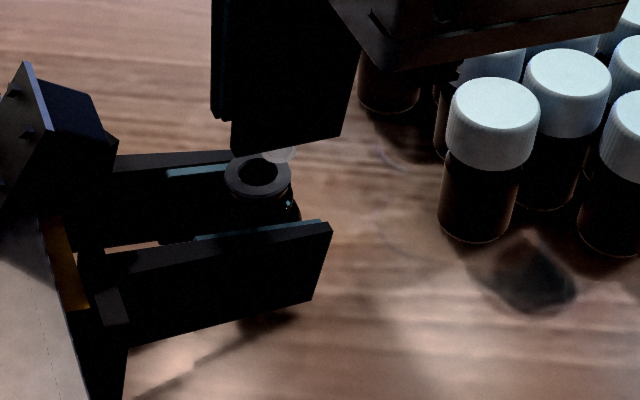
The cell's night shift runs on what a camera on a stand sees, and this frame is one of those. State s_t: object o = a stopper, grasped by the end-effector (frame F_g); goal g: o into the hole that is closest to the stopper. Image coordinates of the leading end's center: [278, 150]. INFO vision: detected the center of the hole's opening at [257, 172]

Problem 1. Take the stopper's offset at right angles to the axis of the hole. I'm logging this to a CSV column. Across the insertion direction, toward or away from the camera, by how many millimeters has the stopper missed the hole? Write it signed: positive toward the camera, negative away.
-2
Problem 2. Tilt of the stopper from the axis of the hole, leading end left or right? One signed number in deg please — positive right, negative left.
-2
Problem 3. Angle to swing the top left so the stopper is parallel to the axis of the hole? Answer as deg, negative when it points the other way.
+2
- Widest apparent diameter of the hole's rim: 38 px
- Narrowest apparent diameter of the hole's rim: 27 px
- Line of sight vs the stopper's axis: 45 deg
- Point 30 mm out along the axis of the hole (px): [253, 88]
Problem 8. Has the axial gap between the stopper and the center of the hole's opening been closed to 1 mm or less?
No
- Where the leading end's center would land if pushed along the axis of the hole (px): [278, 166]
